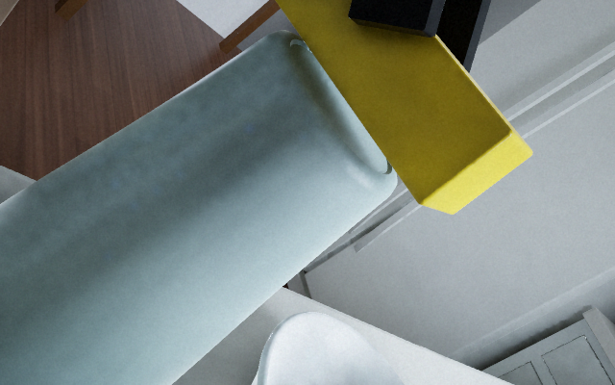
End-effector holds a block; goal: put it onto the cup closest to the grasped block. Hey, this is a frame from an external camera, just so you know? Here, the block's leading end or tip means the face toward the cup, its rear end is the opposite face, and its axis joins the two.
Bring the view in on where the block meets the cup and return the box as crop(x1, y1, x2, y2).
crop(170, 0, 500, 330)
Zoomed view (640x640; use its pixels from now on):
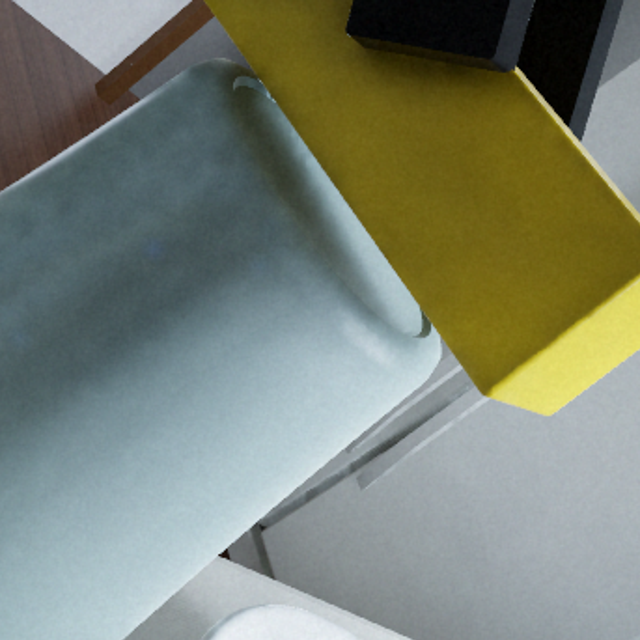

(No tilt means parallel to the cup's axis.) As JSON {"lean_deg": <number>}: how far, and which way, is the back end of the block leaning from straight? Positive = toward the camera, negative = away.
{"lean_deg": -2}

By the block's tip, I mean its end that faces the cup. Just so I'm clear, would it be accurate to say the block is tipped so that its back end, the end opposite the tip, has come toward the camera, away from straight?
No

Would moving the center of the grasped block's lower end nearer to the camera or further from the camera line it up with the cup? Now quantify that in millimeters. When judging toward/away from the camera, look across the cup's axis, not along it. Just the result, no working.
Further, 7.0 mm

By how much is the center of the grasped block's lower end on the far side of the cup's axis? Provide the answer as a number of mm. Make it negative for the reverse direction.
-7.0

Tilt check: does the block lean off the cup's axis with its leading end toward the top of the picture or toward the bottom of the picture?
Down

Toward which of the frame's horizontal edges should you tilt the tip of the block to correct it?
Toward the top edge

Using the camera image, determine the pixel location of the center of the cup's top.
(331, 209)

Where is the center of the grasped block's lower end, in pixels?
(355, 183)

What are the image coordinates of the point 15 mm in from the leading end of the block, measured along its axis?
(436, 112)

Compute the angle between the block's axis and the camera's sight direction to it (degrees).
80 deg

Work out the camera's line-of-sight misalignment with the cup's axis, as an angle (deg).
77 deg

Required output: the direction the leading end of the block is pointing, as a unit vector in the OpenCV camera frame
[-0.72, 0.61, 0.32]

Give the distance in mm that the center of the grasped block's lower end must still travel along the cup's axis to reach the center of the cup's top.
6.8 mm

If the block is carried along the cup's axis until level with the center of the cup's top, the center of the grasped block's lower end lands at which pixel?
(318, 211)

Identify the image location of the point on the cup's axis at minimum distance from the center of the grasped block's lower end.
(367, 183)
